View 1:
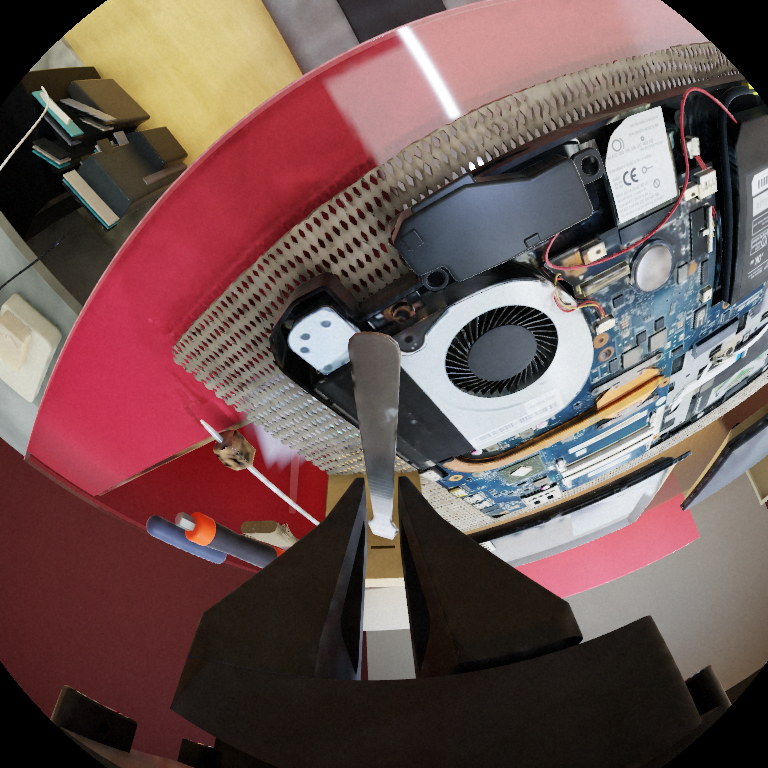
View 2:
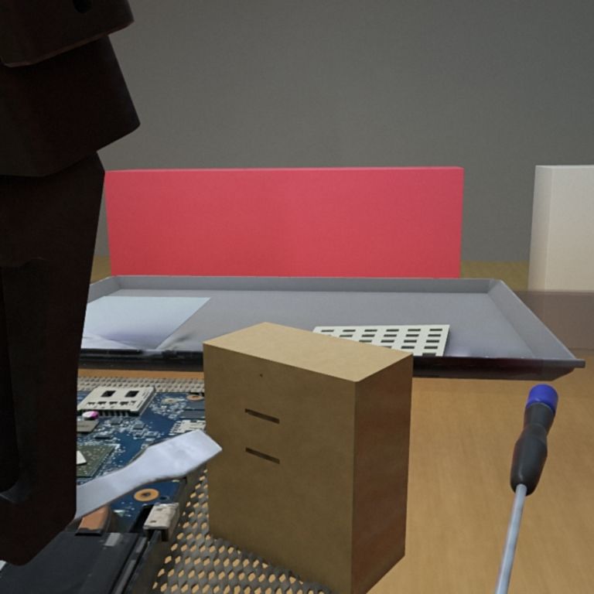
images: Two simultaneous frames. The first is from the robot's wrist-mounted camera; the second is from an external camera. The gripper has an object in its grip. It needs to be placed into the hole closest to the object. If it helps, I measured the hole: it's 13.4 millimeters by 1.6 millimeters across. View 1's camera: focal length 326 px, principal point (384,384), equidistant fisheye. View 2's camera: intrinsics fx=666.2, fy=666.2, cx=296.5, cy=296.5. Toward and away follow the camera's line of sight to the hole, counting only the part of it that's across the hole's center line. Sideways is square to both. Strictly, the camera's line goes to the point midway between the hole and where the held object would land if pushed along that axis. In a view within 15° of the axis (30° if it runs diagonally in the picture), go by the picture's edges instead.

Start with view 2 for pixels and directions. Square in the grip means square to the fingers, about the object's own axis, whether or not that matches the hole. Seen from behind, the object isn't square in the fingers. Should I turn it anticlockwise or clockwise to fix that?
anticlockwise
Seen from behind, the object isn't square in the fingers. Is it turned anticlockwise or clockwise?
clockwise
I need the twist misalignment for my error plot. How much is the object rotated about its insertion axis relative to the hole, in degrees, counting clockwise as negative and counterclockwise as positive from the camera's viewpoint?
-18.1°
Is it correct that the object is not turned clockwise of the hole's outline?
No
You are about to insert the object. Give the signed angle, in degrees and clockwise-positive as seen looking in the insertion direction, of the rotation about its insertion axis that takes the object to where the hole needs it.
-18.1°
